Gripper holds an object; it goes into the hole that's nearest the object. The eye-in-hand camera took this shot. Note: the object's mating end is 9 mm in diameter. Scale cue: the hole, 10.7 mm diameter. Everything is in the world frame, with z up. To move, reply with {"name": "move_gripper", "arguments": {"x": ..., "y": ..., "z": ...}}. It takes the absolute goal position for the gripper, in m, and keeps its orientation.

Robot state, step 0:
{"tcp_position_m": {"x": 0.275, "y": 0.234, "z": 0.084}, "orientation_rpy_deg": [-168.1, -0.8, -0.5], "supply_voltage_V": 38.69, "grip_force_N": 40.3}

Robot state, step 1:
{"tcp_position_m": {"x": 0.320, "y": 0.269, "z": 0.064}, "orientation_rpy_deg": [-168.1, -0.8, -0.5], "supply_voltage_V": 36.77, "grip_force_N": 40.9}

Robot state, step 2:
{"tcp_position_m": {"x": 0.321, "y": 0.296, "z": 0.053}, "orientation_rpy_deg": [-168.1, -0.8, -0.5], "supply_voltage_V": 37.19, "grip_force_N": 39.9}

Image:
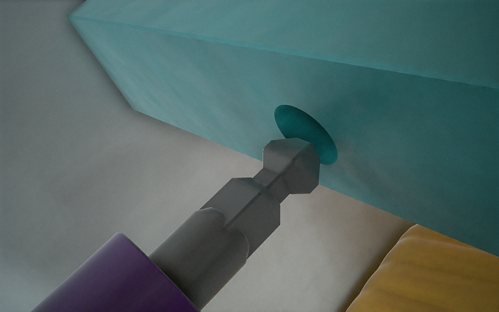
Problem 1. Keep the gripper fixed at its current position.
{"name": "move_gripper", "arguments": {"x": 0.321, "y": 0.296, "z": 0.053}}
